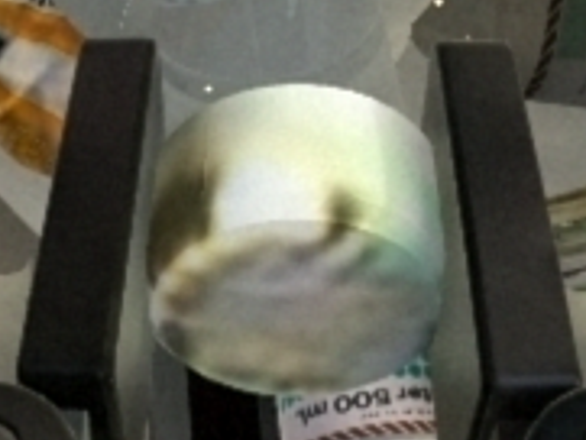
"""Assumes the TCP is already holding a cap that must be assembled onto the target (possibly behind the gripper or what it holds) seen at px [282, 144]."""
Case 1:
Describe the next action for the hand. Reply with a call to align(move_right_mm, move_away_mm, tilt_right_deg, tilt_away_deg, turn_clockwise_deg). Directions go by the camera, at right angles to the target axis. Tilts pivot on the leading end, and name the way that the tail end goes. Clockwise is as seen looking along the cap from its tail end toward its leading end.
align(-0.7, 0.1, 6, 14, 0)

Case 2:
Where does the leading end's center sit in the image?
(297, 196)

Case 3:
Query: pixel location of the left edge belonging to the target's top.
(156, 160)

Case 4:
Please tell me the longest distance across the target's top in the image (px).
254

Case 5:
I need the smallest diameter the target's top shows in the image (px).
138

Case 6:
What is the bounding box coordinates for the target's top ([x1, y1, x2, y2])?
[156, 67, 407, 208]

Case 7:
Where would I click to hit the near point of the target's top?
(271, 68)

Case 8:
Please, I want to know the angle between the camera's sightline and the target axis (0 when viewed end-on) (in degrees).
57

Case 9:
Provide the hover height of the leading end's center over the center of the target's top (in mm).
6

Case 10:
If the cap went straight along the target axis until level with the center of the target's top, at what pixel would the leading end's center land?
(290, 142)

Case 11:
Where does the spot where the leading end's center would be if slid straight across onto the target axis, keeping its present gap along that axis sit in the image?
(290, 198)

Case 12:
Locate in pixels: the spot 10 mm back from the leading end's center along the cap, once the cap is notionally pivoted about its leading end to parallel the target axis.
(311, 293)
